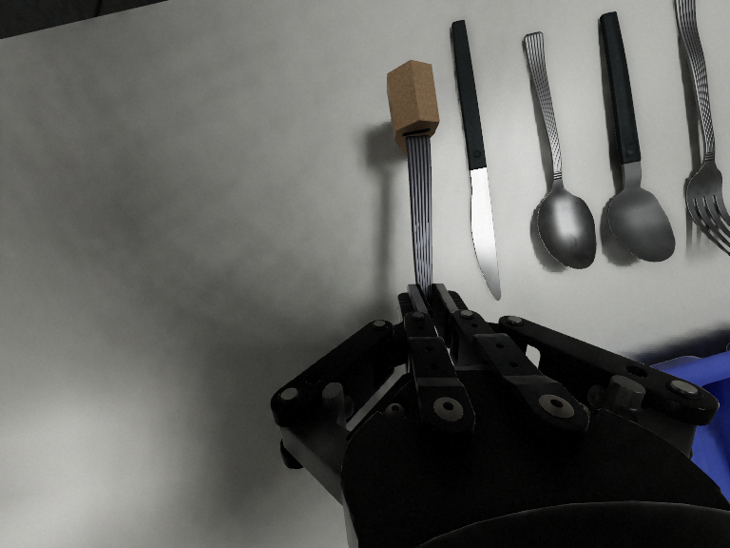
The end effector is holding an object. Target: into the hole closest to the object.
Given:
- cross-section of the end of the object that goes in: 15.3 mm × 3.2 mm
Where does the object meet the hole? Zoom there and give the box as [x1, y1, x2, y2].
[350, 110, 490, 250]
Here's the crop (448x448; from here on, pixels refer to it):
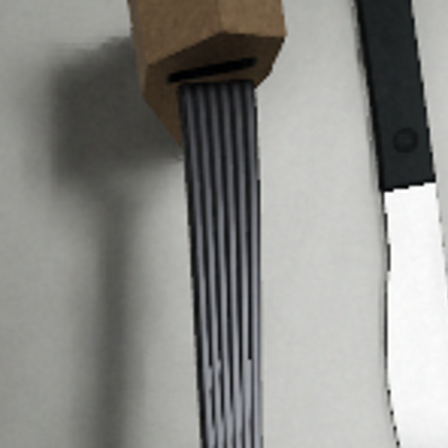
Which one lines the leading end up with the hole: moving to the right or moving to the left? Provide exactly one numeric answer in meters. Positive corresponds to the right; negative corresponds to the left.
-0.0005
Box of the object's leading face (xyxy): [177, 75, 253, 87]
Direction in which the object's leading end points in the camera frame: [-0.03, -1.00, 0.06]
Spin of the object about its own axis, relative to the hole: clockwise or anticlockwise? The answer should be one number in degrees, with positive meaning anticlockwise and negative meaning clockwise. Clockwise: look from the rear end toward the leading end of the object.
-1
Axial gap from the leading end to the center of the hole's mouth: 0.0024 m
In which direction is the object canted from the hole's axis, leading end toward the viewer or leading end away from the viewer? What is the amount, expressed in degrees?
8 degrees away
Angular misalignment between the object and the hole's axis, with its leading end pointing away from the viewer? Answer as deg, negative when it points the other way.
8
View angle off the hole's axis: 68 degrees
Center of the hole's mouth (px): (211, 70)
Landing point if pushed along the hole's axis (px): (213, 68)
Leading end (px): (215, 81)
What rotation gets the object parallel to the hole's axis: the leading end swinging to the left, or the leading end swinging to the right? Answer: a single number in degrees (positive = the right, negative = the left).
-6
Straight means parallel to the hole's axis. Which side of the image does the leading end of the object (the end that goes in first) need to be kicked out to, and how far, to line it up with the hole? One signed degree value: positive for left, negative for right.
6°
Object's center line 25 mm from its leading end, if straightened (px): (234, 208)
